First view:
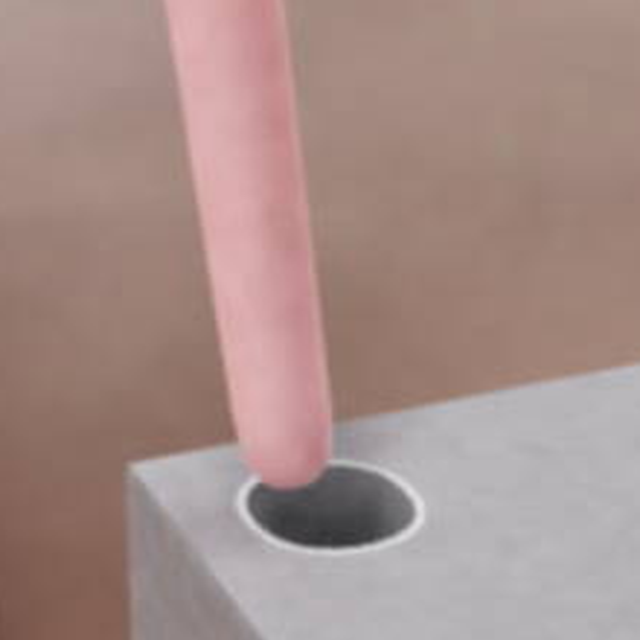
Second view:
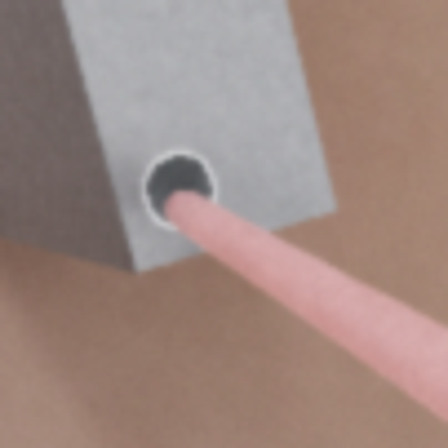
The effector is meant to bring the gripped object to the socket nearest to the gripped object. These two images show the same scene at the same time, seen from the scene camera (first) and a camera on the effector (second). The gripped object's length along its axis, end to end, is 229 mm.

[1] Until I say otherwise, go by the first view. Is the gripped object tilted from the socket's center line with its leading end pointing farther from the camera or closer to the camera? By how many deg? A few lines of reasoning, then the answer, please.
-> Leading end at [291, 484]
10 mm back along its center line: [263, 286]
If it were straight, that would be at [291, 290]
The difference has a component of 6.6 px farther from the camera
At about 10.02 px/mm, that's 6.6 / 10.02 = 0.7 mm
Its rear end leans asin(0.7 / 10) = 4° that way, so its leading end points closer to the camera
Answer: Closer, 4 degrees

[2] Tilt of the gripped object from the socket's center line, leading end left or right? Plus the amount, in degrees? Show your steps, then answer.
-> Leading end at [291, 484]
10 mm back along its center line: [263, 286]
If it were straight, that would be at [291, 290]
The difference has a component of 28.4 px left
At about 23.51 px/mm, that's 28.4 / 23.51 = 1.2 mm
Its rear end leans asin(1.2 / 10) = 7° that way, so its leading end points right
Answer: Right, 7 degrees
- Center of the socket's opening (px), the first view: [329, 505]
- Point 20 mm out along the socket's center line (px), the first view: [333, 101]
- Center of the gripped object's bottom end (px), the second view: [178, 206]
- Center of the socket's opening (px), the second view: [179, 190]
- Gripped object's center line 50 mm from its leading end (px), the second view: [349, 312]
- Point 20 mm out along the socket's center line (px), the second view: [257, 204]
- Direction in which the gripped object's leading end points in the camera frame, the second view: [-0.48, -0.29, 0.83]
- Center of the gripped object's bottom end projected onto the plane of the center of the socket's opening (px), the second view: [175, 205]
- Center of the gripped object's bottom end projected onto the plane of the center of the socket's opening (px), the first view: [291, 501]

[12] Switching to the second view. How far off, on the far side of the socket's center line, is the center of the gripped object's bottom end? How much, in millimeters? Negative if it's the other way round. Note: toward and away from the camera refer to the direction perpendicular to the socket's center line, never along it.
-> -0.2

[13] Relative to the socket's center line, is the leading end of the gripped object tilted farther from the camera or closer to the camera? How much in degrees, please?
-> Farther, 4 degrees

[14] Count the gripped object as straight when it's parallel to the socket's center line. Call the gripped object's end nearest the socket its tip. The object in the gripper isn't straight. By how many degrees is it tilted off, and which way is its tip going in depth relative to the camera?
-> 4°, tip away from the camera
